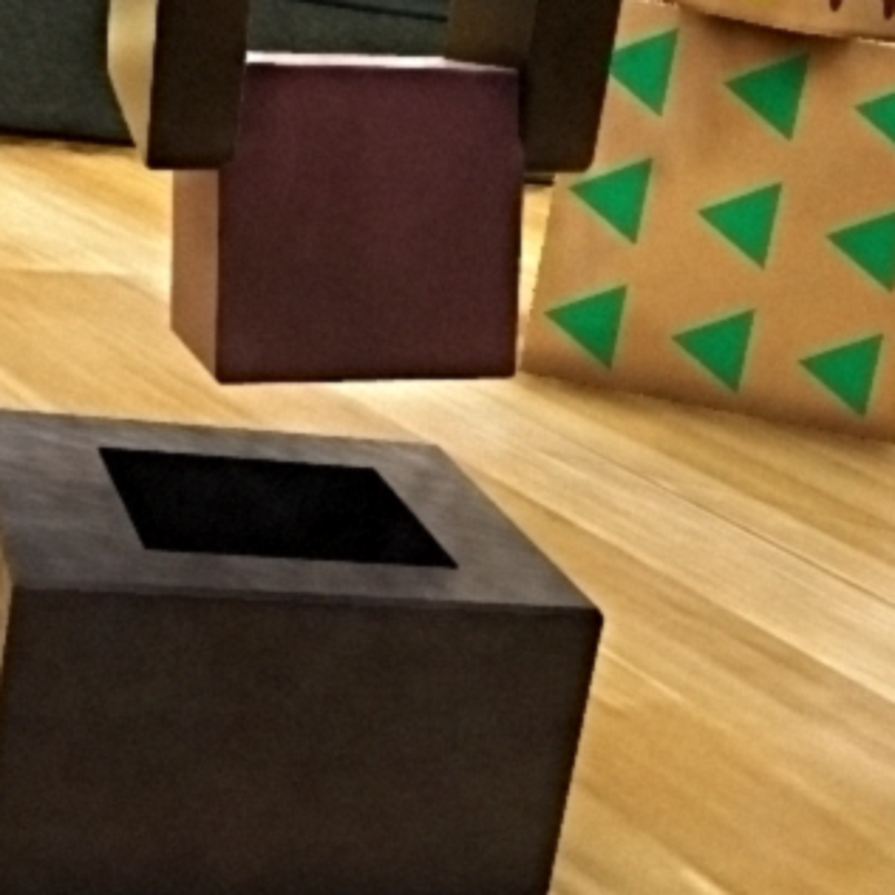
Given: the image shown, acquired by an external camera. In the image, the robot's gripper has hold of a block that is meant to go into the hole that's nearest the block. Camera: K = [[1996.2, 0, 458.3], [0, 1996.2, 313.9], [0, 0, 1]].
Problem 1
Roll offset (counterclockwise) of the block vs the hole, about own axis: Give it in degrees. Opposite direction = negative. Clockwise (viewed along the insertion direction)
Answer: -2
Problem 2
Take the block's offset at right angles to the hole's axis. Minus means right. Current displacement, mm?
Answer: -3 mm
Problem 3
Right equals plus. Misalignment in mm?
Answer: 3 mm
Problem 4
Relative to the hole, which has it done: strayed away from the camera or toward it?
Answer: away
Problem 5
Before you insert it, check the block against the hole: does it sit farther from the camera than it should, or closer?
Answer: Farther
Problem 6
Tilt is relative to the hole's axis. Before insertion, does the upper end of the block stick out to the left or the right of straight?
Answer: left
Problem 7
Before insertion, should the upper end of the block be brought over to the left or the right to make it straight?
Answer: right
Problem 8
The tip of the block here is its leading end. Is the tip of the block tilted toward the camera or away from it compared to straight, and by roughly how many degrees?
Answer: Toward the camera, 3°
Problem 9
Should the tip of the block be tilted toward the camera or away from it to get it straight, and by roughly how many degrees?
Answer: Away from the camera, 3°
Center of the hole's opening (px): [270, 505]
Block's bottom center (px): [335, 354]
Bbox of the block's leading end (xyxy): [169, 328, 517, 386]
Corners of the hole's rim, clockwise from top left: [96, 446], [374, 467], [460, 568], [145, 549]
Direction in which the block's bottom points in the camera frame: [-0.04, 0.99, 0.16]
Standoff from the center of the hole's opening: 12 mm
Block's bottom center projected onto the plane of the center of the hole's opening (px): [312, 489]
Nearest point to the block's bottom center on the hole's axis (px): [293, 365]
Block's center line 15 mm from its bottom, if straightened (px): [363, 187]
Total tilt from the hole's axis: 8°
